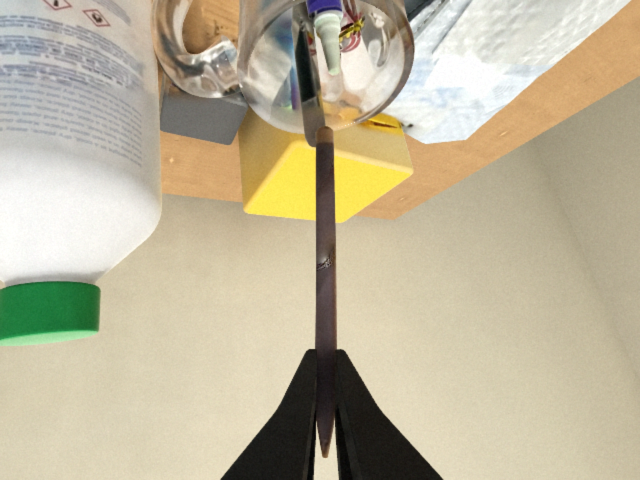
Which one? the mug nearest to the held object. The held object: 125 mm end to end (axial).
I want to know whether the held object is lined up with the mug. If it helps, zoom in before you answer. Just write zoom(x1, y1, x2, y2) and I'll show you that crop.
zoom(140, 0, 450, 310)
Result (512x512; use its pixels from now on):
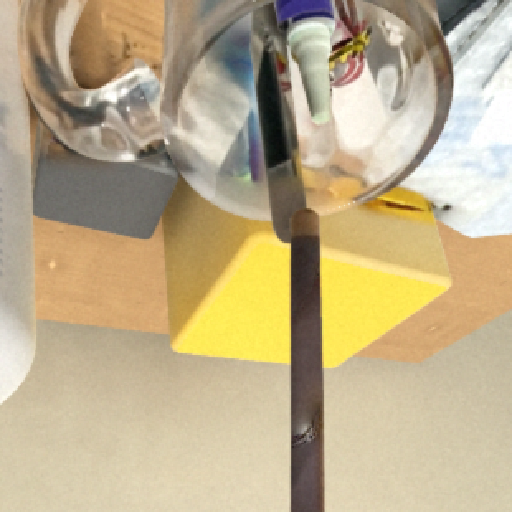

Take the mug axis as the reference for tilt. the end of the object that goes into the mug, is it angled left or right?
right

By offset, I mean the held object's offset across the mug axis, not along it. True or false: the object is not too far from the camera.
False

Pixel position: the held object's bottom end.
x=305, y=214

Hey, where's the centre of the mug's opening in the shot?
x=309, y=132

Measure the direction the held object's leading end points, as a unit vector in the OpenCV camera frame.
[0.00, -0.94, 0.33]

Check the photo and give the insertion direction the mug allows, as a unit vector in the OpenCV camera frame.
[-0.14, -0.93, 0.33]

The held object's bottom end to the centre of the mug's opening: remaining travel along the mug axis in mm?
13.3 mm

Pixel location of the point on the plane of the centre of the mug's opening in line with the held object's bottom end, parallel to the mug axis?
x=298, y=175
